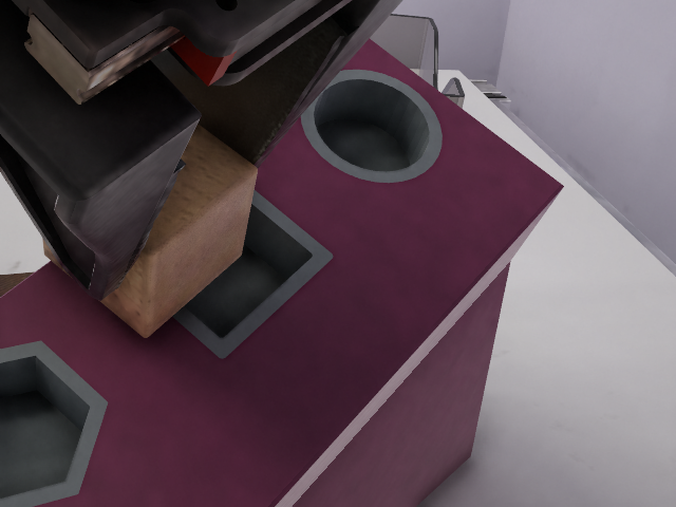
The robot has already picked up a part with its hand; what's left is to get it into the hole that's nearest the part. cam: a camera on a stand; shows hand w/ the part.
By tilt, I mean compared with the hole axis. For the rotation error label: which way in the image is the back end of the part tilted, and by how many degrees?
Left, 3°

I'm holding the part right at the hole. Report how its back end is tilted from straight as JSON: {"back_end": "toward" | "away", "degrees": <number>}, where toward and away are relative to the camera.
{"back_end": "away", "degrees": 2}

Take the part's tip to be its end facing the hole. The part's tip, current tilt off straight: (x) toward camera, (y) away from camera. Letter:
x

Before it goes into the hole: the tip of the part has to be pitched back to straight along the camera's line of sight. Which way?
Away from the lens

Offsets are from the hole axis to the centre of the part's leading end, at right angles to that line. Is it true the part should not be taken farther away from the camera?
No

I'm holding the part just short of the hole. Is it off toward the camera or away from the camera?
It's off toward the camera.

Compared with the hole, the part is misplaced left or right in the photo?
Left

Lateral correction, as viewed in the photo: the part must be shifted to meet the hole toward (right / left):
Right
